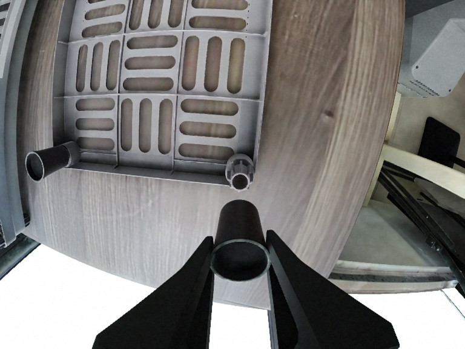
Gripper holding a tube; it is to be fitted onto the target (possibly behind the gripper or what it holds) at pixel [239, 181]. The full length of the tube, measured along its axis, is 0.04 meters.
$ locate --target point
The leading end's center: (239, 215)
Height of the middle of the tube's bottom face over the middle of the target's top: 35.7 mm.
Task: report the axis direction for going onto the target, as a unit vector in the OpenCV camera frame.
[0.03, -0.29, 0.96]

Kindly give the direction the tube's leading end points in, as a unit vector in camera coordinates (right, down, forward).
[0.02, -0.38, 0.92]

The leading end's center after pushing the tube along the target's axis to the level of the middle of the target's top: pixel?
(239, 192)

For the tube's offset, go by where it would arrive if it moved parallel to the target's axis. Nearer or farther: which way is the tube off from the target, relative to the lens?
Farther

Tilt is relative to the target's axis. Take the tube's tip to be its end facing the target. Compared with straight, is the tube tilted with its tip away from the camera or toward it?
It's tilted with its tip toward the camera.

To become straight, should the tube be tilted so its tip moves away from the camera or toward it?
It should be tilted so its tip moves away from the camera.
